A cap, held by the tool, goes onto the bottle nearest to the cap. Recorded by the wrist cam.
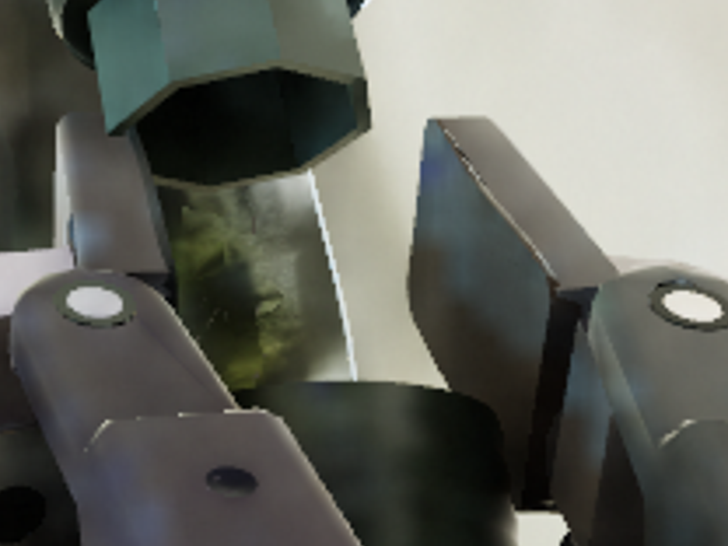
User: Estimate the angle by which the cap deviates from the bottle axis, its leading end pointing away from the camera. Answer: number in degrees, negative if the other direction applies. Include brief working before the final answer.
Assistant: If it were straight, the cap would be seen about 73° from end-on
It's seen about 74° from end-on
Its rear end leans 74 - 73 = 1° away from the camera, so its leading end points toward the camera
So: -1
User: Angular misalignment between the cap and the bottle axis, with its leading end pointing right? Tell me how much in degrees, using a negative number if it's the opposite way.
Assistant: 6
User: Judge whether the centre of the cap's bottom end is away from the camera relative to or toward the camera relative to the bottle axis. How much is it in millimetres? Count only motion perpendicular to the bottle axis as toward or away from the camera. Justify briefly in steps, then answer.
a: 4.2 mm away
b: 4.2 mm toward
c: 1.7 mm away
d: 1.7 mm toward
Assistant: Leading end at x=315, y=435, bottle at x=242, y=130
Gap along the axis ≈ 28.4 mm
Pushed straight on, it lands at x=252, y=148
Its miss has a component of 20.1 px away from the camera
Scale that way ≈ 4.77 px/mm
Offset = 20.1 / 4.77 = 4.2 mm
So: a
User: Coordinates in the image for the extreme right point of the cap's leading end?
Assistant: x=501, y=423
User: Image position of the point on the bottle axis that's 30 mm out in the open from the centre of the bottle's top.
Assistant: x=309, y=440
